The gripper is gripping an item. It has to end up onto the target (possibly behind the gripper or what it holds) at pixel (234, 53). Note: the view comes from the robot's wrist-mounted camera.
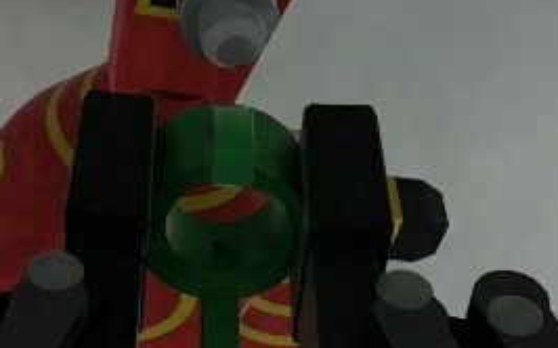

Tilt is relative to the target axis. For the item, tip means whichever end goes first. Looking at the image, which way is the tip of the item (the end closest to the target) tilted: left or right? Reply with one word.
right

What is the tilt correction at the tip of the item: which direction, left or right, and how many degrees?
Left, 2°

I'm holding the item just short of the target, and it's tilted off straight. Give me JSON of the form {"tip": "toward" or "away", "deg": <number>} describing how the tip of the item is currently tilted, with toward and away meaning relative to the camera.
{"tip": "away", "deg": 9}

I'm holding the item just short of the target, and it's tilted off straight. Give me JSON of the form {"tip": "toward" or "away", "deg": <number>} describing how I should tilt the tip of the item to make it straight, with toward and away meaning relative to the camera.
{"tip": "toward", "deg": 9}

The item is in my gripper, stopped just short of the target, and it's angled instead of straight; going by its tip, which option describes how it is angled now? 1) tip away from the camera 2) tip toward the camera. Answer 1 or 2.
1

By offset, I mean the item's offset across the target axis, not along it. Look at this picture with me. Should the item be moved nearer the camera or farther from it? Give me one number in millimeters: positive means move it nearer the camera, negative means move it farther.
+6.9 mm

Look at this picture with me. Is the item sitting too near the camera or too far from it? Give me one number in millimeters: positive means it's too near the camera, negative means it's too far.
-6.9 mm

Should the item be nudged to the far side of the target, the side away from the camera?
No

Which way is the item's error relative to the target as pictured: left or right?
Left

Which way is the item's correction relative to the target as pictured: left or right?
Right

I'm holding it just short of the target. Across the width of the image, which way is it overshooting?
To the left.
